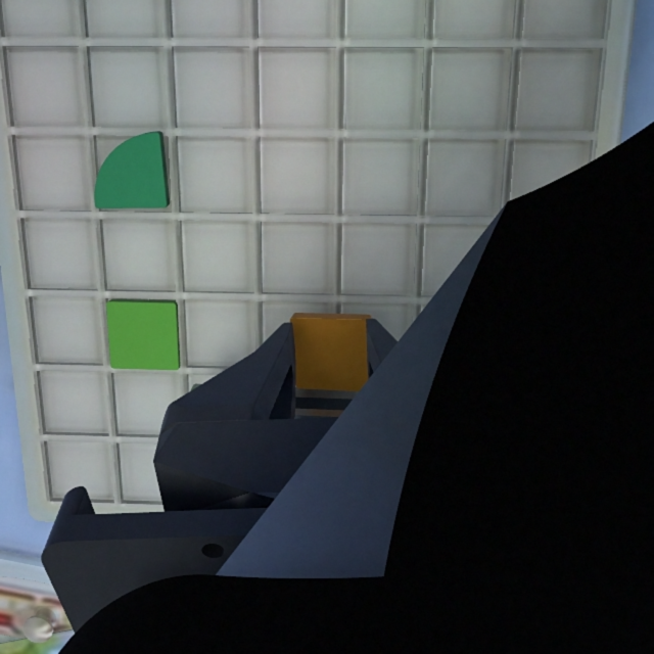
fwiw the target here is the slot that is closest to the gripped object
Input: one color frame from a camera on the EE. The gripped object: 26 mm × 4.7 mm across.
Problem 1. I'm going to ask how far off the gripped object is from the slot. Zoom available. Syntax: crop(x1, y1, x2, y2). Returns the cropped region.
crop(270, 290, 420, 440)
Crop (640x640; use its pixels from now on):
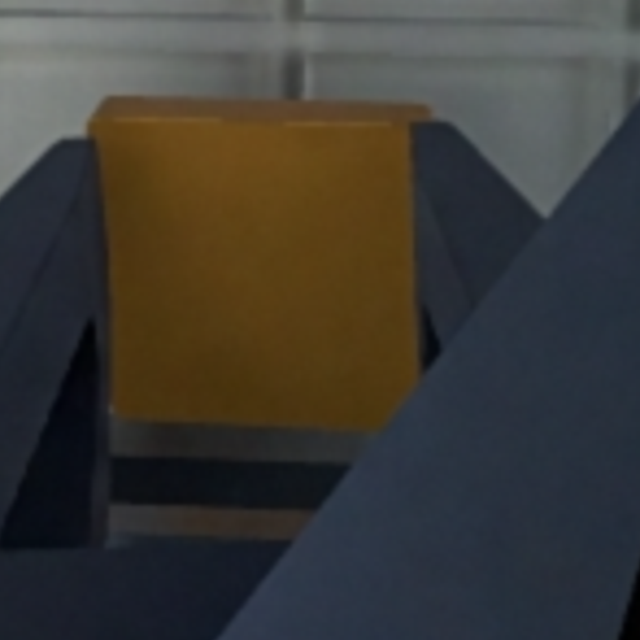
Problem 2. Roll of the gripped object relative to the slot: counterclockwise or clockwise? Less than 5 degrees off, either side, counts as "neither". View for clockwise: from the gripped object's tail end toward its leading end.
Clockwise
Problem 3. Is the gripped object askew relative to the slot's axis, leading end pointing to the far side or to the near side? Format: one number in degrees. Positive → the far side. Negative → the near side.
-3.3
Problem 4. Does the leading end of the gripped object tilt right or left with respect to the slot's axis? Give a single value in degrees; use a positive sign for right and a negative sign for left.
4.0
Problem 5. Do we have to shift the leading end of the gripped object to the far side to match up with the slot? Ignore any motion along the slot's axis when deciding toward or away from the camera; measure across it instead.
No
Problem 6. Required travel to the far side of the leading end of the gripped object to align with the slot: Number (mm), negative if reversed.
-6.9
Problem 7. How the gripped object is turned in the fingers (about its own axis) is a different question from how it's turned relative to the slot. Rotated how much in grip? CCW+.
-11.7°
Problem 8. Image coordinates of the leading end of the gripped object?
(279, 413)
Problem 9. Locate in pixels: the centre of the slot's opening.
(272, 485)
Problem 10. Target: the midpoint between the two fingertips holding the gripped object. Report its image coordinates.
(257, 202)
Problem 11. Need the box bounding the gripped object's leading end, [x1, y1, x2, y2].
[111, 391, 447, 436]
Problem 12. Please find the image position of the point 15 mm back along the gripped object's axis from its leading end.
(267, 241)
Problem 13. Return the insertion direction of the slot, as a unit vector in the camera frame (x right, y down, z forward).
[0.00, 0.89, 0.46]
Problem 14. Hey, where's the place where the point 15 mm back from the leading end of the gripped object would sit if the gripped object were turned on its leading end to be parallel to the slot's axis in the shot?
(280, 246)
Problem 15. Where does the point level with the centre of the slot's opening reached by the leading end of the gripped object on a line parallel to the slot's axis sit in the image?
(278, 435)
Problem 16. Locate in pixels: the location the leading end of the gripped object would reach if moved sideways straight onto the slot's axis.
(272, 462)
